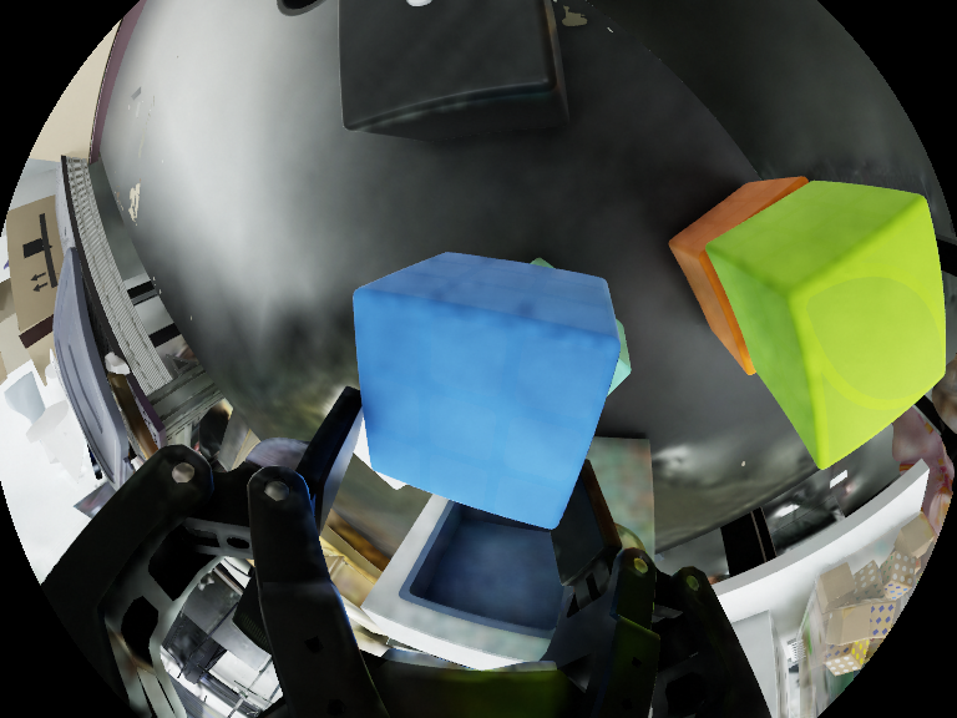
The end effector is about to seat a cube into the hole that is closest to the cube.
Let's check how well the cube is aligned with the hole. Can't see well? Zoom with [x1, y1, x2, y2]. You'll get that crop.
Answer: [190, 128, 780, 718]
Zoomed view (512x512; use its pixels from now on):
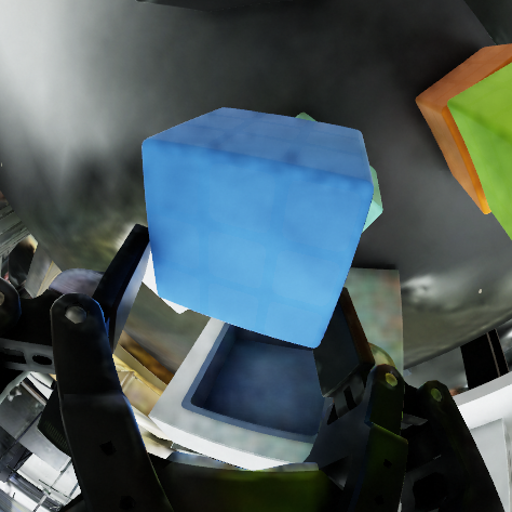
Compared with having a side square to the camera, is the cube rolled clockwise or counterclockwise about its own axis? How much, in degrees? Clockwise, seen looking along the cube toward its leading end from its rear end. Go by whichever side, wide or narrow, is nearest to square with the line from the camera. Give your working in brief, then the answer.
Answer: Across its leading end, its midline runs from [189, 255] to [327, 294]
Square to the camera, that would run from [182, 265] to [328, 282]
So it's rolled about 14° clockwise
Final answer: Clockwise, 14°
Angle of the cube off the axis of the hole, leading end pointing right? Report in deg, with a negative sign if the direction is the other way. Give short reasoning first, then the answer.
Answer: Leading end at [255, 275]
50 mm back along its center line: [269, 153]
If it were straight, that would be at [236, 151]
The difference has a component of 31.6 px right
At about 3.16 px/mm, that's 31.6 / 3.16 = 10.0 mm
Its rear end leans asin(10.0 / 50) = 12° that way, so its leading end points left
Final answer: -12
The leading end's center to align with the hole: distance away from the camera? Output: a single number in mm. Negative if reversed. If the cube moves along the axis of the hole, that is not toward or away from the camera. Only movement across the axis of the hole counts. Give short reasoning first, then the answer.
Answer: Leading end at [255, 275], hole at [267, 372]
Gap along the axis ≈ 59.6 mm
Pushed straight in, it lands at [268, 360]
Its miss has a component of 11.0 px farther from the camera
Scale that way ≈ 1.54 px/mm
Offset = 11.0 / 1.54 = 7.1 mm
Final answer: -7.1
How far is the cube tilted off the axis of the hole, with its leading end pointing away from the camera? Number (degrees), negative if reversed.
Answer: 5
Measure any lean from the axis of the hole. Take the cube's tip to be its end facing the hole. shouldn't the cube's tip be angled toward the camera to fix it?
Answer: yes
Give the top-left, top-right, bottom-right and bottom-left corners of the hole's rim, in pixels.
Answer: [232, 321], [338, 337], [315, 436], [186, 402]
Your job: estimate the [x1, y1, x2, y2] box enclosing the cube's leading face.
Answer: [153, 223, 334, 351]
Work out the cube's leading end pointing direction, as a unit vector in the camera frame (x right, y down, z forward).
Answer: [-0.08, 0.88, 0.47]
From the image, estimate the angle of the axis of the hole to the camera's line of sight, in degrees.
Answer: 33°
